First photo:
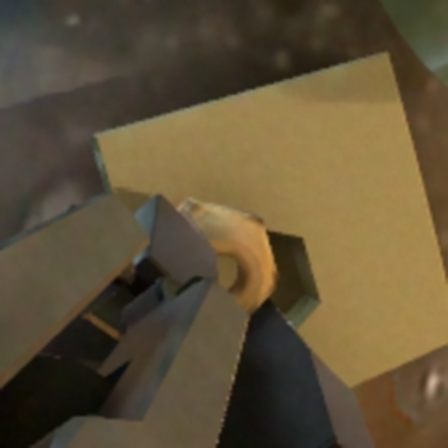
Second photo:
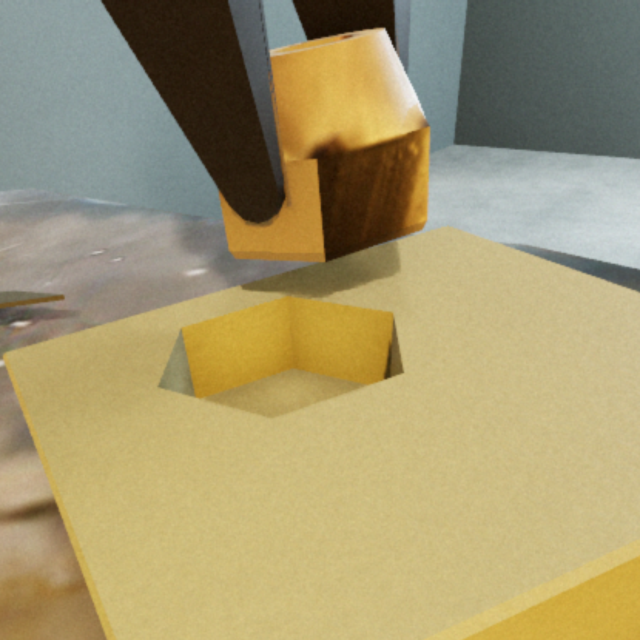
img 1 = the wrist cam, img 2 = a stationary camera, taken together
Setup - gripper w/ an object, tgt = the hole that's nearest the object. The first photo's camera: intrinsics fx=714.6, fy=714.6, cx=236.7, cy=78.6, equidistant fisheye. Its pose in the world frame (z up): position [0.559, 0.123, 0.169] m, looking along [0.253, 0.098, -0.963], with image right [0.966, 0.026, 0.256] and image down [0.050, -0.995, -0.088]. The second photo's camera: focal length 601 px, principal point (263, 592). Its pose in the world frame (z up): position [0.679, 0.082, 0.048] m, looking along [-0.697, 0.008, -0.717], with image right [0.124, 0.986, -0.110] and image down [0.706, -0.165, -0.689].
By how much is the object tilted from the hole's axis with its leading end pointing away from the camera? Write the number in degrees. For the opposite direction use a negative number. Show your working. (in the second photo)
Leading end at (327, 229)
10 mm back along its center line: (319, 136)
If it were straight, that would be at (324, 136)
The difference has a component of 0.5 px away from the camera
At about 1.69 px/mm, that's 0.5 / 1.69 = 0.3 mm
Its rear end leans asin(0.3 / 10) = 2° that way, so its leading end points toward the camera
Answer: -2
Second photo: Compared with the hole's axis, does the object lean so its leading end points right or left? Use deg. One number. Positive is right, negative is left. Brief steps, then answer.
Leading end at (327, 229)
10 mm back along its center line: (319, 136)
If it were straight, that would be at (324, 136)
The difference has a component of 4.4 px left
At about 8.44 px/mm, that's 4.4 / 8.44 = 0.5 mm
Its rear end leans asin(0.5 / 10) = 3° that way, so its leading end points right
Answer: +3
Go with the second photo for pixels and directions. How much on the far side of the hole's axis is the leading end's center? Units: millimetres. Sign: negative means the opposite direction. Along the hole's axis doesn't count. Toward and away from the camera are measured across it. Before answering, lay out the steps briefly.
The second photo: leading end at (327, 229), hole at (281, 348)
The first photo: leading end at (204, 260), hole at (253, 291)
Let g be the gap along the axis, d the offset away from the second photo's camera, and s the offset to the right in the second photo
s ≈ 6.8 mm
In the second photo it looks 13.7 mm out along the axis: 0.91 g + 0.41 d - 0.02 s = 13.7
In the first photo it looks -12.1 mm out along the axis: 0.34 g - 0.84 d - 0.42 s = -12.1
Solving: g = 8.7 mm, d = 14.5 mm
Answer: +14.5
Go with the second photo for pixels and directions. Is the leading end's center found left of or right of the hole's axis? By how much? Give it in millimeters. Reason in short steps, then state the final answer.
Leading end at (327, 229), hole at (281, 348)
Gap along the axis ≈ 8.6 mm
Pushed straight in, it lands at (329, 297)
Its miss has a component of 50.8 px right
Scale that way ≈ 7.5 px/mm
Offset = 50.8 / 7.5 = 6.8 mm
Answer: Right, 6.8 mm
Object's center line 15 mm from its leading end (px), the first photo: (218, 276)
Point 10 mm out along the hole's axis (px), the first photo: (266, 300)
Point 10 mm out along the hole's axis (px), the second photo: (273, 262)
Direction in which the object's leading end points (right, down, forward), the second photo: [0.16, 0.71, 0.69]
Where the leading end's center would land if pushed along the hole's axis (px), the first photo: (196, 253)
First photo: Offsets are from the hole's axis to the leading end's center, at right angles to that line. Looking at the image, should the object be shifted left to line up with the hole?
No
